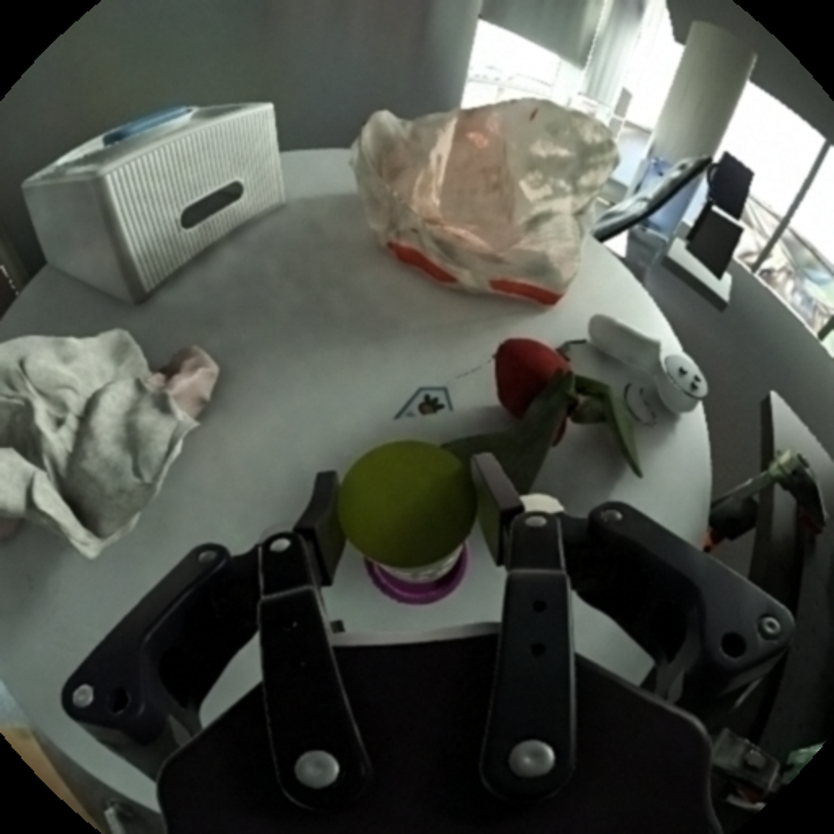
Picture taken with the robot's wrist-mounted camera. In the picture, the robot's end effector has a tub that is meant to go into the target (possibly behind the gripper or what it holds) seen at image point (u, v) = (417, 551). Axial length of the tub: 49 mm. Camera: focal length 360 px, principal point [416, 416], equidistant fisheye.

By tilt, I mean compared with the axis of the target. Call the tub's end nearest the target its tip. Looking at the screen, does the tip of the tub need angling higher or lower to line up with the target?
Higher
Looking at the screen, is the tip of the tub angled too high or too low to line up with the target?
Too low
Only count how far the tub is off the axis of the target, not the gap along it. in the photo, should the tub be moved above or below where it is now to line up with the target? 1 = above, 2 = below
2
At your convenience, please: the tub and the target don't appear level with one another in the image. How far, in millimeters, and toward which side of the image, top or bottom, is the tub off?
Toward the top, 2.2 mm
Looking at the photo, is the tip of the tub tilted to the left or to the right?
To the right.
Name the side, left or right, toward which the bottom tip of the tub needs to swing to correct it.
left
